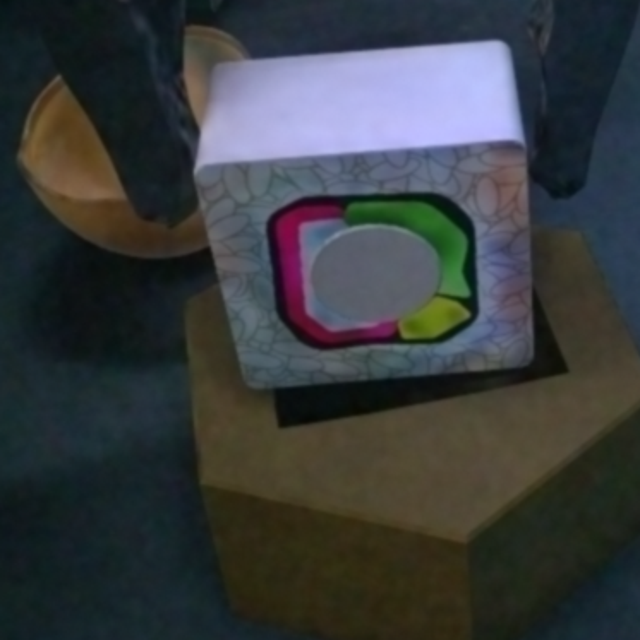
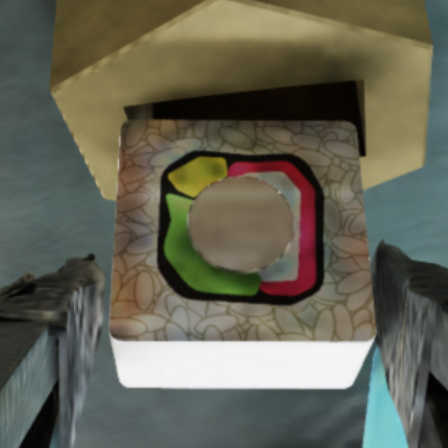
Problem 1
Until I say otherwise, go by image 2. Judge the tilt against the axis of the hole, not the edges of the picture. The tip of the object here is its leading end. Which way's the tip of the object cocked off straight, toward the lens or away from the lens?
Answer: Toward

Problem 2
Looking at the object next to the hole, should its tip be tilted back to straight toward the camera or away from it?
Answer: Its tip should be tilted back away from the camera.

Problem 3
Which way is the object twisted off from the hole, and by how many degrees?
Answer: Clockwise, 10°

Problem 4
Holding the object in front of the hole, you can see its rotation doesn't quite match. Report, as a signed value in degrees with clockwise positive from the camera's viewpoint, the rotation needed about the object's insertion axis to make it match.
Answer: -10 degrees

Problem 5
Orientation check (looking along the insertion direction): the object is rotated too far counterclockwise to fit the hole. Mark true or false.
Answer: False

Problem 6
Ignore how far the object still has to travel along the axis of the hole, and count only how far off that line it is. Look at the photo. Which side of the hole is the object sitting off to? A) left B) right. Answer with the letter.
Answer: A

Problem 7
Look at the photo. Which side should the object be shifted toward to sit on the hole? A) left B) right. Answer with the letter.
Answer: B

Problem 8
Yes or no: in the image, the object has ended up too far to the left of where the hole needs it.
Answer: Yes
